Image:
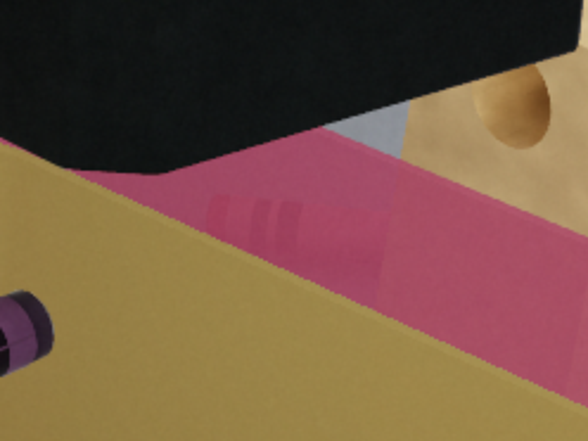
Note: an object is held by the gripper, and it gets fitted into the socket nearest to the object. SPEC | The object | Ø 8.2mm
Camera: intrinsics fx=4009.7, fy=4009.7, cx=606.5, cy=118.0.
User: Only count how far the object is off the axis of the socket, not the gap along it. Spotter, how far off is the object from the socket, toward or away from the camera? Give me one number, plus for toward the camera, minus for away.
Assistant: -2.1 mm

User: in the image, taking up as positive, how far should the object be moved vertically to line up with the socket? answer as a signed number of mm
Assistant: +3.7 mm

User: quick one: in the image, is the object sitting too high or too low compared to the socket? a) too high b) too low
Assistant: b
